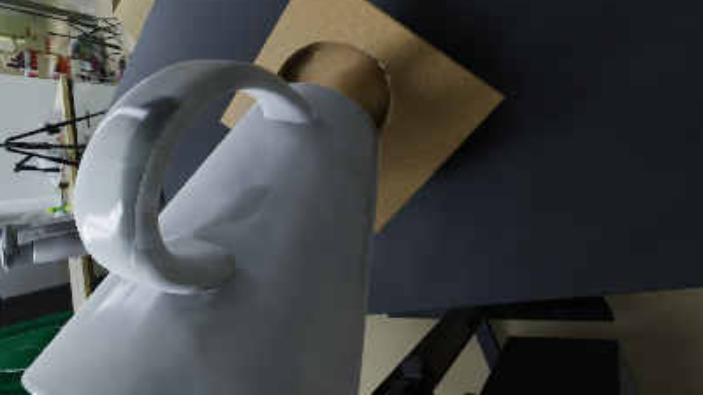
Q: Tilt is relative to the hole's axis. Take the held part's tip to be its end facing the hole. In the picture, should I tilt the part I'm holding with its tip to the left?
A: Yes

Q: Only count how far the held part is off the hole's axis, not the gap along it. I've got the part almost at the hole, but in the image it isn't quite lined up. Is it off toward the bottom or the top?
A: bottom

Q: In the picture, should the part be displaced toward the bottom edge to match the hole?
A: No

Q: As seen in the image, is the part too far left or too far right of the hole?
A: Too far left

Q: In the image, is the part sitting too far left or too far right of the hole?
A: Left

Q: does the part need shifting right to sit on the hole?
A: yes

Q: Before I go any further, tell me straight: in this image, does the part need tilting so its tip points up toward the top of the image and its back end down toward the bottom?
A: No
